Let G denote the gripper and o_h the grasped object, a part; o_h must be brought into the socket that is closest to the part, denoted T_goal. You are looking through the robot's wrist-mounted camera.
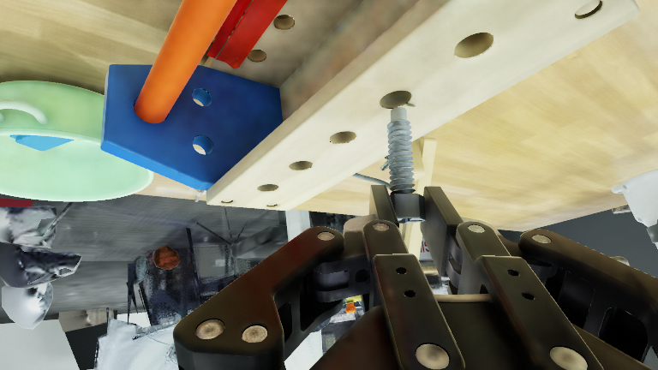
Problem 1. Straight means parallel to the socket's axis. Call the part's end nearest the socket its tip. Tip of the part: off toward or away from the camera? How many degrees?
Toward, 5°
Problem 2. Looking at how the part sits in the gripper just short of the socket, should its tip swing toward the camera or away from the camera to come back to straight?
Its tip should swing 5° away from the camera.
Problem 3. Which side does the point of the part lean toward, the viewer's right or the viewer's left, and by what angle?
The viewer's right, 8°
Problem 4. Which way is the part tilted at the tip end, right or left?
Right
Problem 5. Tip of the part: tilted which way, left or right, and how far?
8° to the right
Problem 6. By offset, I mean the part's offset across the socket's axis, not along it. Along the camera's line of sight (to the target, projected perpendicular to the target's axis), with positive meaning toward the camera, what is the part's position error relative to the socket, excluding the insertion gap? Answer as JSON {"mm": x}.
{"mm": -3.4}
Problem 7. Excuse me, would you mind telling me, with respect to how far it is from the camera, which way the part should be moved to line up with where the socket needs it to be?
Nearer the camera
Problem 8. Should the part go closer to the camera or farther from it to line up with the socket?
Closer
